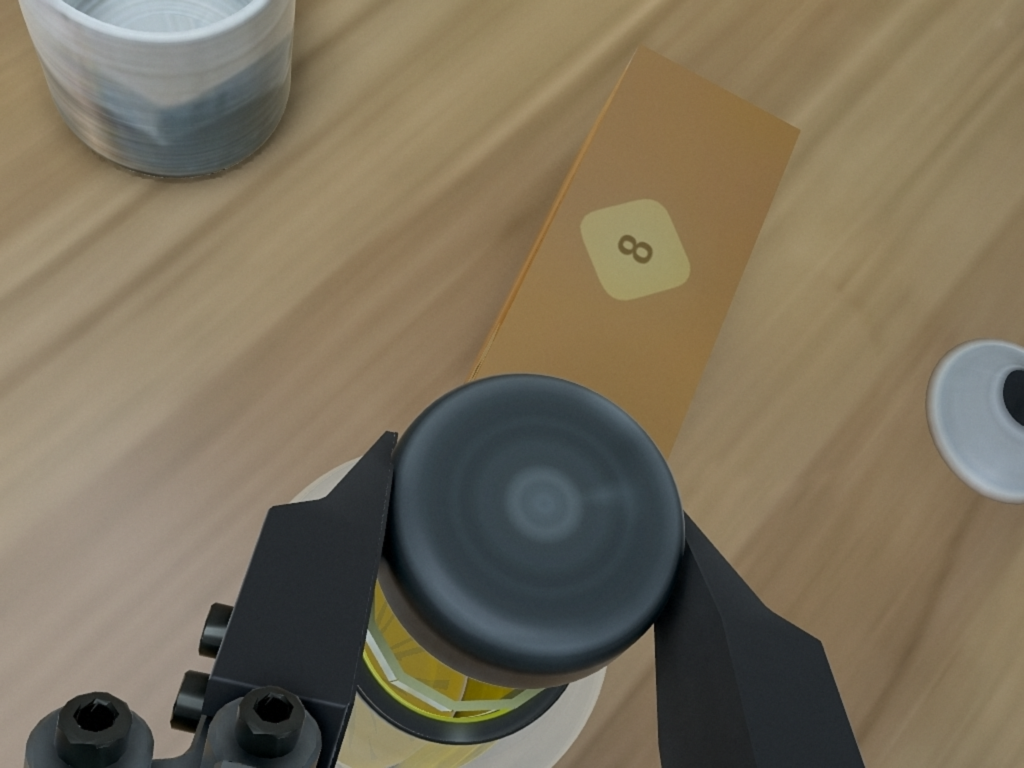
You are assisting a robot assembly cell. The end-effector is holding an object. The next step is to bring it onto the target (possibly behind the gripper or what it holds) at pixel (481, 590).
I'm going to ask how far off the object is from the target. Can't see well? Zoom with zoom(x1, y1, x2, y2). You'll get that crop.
zoom(270, 220, 780, 730)
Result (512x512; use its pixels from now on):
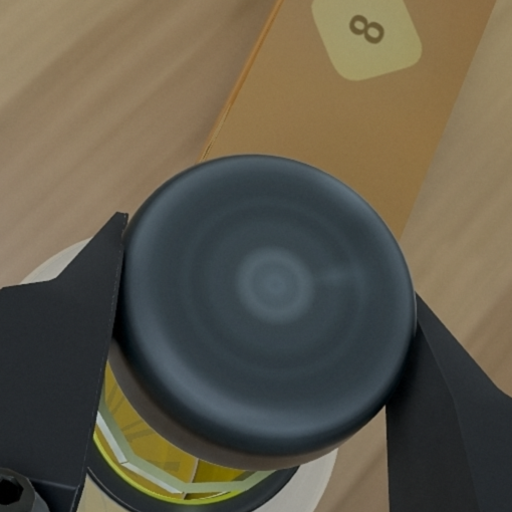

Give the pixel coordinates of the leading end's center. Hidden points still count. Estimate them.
x=250, y=318

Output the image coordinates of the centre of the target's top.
x=211, y=372

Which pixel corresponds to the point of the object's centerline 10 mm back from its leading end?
x=268, y=293

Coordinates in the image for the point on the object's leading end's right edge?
x=392, y=324

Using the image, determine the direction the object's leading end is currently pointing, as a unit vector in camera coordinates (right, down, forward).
[-0.23, 0.44, 0.87]

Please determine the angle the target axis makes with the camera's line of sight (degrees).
13

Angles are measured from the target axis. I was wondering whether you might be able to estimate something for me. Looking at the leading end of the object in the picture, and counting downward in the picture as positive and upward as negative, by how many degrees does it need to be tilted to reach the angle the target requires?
-10°

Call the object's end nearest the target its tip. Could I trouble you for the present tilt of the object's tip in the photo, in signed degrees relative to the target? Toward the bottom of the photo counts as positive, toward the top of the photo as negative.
+10°

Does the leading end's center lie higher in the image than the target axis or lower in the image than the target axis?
Higher

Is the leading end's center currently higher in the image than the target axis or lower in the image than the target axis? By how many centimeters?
0.54 cm higher

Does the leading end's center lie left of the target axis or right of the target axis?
Right

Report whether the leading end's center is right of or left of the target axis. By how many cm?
0.19 cm right
